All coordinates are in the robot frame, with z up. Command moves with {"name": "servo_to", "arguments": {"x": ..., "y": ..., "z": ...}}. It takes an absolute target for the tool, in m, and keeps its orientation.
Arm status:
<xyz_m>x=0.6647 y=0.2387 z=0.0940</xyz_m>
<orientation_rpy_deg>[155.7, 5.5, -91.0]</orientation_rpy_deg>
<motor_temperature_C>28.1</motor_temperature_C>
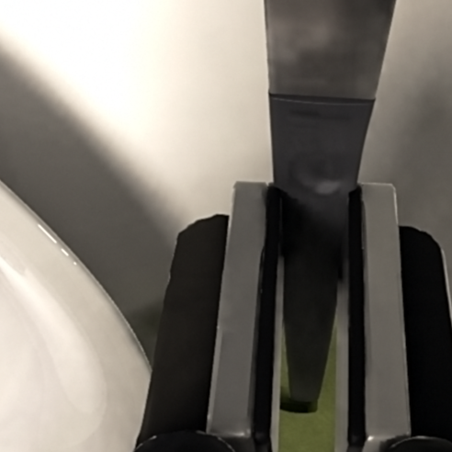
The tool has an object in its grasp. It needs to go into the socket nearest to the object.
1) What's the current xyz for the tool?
x=0.6647 y=0.2387 z=0.0940

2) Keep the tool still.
{"name": "servo_to", "arguments": {"x": 0.6647, "y": 0.2387, "z": 0.0940}}
